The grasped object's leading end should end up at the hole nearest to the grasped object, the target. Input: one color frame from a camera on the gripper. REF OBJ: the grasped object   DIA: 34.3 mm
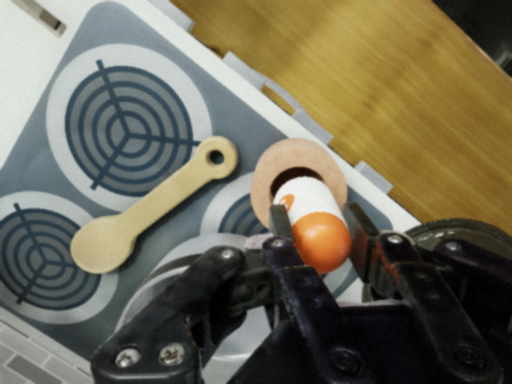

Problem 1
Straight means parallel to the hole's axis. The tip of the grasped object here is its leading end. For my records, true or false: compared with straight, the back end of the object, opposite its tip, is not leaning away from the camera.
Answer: False
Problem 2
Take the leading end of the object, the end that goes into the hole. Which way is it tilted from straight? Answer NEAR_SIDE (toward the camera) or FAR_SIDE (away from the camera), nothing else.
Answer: NEAR_SIDE
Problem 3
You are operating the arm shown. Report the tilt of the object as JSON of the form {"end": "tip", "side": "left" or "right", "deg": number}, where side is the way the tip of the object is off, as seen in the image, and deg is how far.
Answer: {"end": "tip", "side": "left", "deg": 4}
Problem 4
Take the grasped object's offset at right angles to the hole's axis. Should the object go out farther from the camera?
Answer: No
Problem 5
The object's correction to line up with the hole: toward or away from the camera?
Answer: Toward
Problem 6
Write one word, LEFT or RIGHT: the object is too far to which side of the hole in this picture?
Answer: RIGHT
